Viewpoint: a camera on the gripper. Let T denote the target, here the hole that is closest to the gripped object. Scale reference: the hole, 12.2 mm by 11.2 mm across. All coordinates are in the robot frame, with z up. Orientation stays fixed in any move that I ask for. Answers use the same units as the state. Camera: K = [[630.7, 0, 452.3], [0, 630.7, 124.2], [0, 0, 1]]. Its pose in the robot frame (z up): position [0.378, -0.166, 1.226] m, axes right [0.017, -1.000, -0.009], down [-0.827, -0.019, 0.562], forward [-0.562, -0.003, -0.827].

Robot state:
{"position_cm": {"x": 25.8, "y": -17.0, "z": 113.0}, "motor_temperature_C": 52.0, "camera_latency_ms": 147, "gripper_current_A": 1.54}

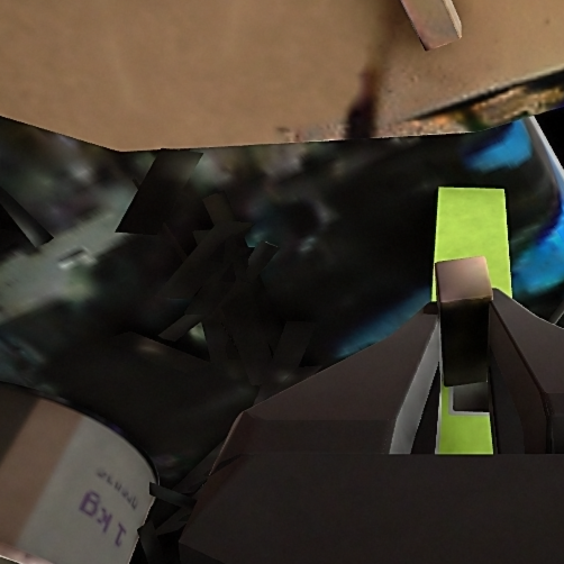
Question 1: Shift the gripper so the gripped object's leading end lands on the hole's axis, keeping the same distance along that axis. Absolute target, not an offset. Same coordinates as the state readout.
{"x": 25.8, "y": -17.4, "z": 113.5}
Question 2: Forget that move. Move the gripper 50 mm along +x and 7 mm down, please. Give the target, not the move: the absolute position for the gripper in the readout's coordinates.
{"x": 30.8, "y": -17.0, "z": 112.3}
